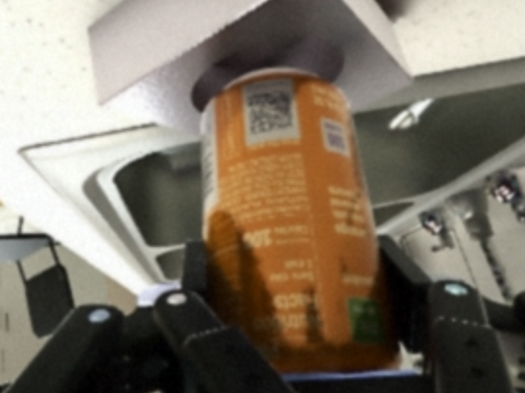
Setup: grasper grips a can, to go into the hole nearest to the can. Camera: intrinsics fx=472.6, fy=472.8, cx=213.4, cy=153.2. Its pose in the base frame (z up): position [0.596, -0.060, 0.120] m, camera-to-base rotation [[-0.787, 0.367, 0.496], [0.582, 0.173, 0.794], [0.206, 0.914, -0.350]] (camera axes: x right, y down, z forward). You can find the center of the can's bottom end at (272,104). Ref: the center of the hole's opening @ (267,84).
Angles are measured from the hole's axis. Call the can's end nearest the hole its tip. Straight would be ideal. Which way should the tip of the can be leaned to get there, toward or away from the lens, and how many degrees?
Toward the lens, 10°
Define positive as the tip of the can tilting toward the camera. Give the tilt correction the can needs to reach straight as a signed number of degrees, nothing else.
10
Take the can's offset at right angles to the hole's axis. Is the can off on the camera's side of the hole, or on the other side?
the other side
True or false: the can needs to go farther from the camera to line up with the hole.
False
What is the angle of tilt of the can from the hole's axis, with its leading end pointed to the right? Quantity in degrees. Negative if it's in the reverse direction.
8
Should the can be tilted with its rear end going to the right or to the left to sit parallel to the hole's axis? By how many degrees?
Right, 8°
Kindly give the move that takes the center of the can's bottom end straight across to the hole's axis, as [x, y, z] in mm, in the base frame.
[-1.8, -4.1, 0.0]
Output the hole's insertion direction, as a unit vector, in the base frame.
[0.00, 0.00, -1.00]
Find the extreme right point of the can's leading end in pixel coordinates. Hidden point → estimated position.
(333,93)
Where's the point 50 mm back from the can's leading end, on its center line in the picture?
(286,223)
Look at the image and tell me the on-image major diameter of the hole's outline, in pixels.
159 px
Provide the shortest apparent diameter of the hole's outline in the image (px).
72 px
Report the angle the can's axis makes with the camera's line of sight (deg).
56°
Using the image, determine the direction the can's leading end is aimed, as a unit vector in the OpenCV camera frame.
[-0.03, -0.87, 0.48]
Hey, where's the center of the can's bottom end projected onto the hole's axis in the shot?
(271,99)
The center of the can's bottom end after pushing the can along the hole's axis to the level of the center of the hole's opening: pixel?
(268,89)
